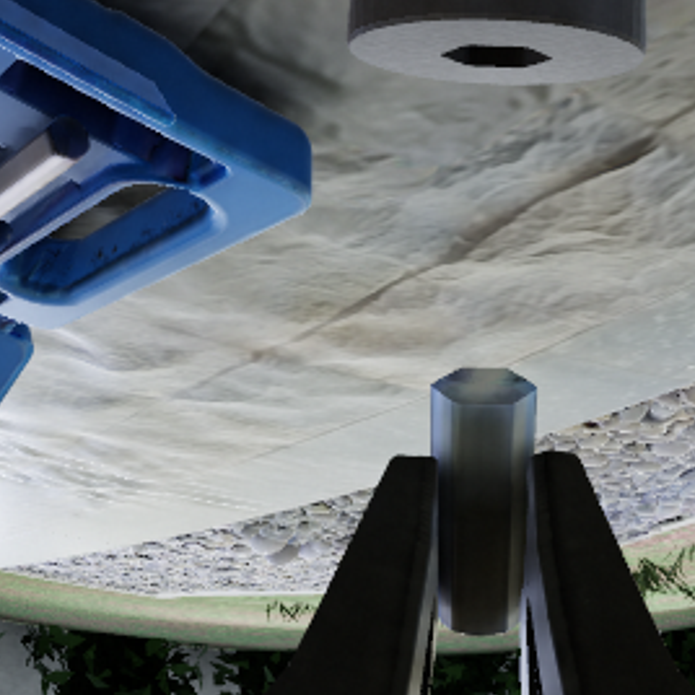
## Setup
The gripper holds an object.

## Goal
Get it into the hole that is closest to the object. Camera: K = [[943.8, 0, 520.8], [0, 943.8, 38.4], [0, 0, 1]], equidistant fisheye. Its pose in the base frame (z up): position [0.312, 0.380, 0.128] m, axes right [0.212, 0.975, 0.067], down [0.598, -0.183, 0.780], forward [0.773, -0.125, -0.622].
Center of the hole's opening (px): (496, 57)
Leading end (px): (484, 381)
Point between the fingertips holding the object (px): (482, 484)
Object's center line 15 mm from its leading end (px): (481, 506)
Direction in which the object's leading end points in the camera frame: [0.03, -1.00, 0.00]
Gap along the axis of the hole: 34.8 mm
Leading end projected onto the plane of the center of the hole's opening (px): (495, 53)
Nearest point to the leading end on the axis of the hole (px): (485, 378)
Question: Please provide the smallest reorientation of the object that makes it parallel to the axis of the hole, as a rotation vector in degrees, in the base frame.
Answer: [-3, -13, -1]
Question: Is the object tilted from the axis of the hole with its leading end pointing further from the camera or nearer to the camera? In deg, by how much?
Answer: 14° nearer
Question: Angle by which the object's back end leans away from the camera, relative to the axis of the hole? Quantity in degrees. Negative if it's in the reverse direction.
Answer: 14
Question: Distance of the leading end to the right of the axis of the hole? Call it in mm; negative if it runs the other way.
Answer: -0.1
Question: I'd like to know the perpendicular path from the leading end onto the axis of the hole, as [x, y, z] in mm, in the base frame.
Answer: [1.8, -0.3, -0.8]
